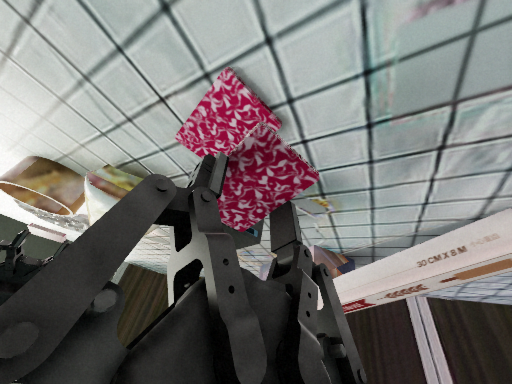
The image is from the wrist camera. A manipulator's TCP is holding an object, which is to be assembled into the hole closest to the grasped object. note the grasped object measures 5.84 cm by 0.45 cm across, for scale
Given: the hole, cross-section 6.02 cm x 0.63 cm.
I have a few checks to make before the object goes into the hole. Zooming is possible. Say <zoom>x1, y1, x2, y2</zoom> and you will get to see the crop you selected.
<zoom>80, 70, 370, 360</zoom>
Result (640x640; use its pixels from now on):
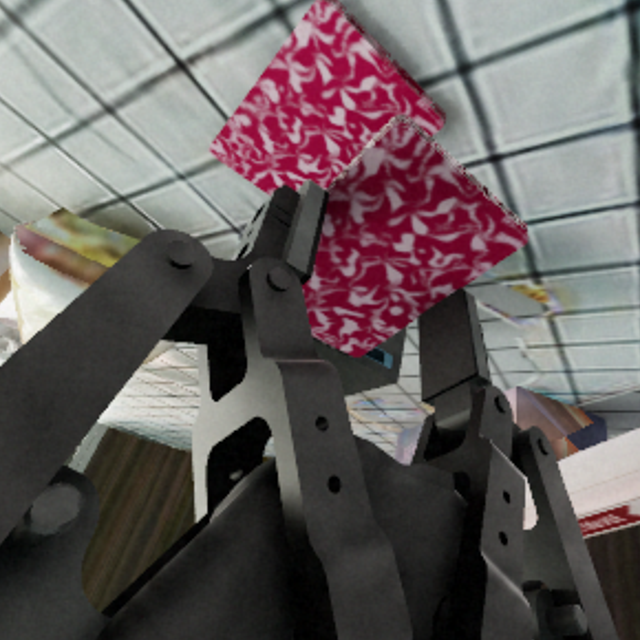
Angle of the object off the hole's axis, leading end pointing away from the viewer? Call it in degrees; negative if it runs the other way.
-10
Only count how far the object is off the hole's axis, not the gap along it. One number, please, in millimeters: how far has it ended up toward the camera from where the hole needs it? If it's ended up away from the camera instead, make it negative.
+33.0 mm
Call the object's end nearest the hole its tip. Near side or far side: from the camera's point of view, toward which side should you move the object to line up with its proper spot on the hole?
Far side
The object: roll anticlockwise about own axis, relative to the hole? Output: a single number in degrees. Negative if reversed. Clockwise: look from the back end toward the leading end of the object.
0
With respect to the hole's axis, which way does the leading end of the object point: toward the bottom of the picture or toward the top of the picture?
Down
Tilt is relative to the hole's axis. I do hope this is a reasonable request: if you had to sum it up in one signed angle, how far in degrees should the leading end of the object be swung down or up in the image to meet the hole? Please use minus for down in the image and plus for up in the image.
+9°
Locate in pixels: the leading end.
[300, 325]
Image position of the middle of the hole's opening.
[339, 334]
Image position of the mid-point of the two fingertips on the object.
[379, 263]
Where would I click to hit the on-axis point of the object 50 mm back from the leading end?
[384, 254]
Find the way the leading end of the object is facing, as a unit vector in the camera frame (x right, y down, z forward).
[-0.67, 0.54, 0.51]
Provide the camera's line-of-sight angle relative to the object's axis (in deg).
45°
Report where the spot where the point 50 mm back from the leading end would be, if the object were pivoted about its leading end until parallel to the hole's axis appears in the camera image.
[380, 282]
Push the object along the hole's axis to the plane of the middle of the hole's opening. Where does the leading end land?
[273, 339]
